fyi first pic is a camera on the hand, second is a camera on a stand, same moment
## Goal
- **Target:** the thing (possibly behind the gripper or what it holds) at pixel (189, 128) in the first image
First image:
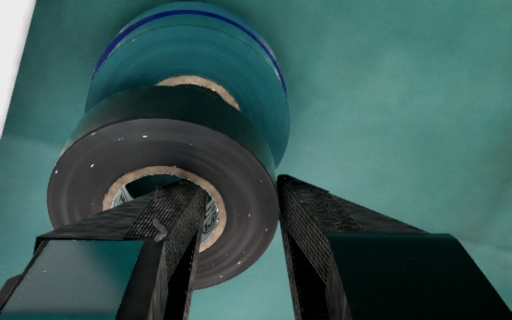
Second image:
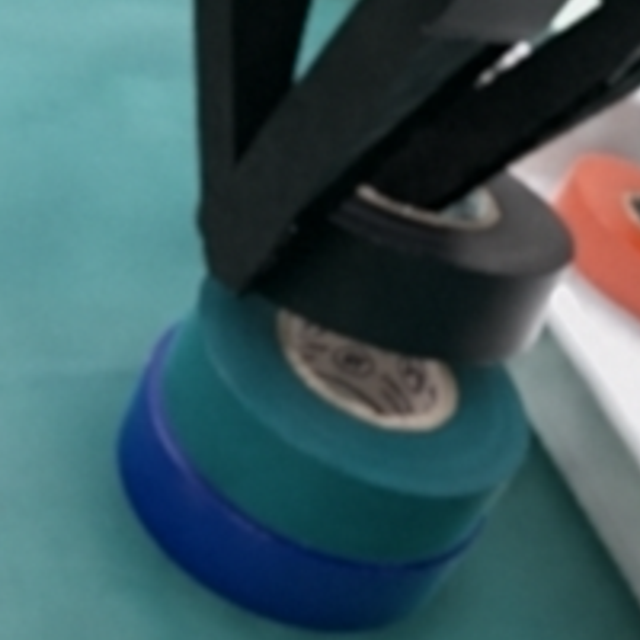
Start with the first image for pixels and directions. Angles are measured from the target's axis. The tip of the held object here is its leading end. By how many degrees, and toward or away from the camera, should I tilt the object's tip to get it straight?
9 degrees, away from the camera.

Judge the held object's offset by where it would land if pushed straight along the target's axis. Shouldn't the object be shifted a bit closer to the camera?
Yes

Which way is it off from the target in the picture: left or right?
Left

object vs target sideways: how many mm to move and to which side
3.2 mm, right
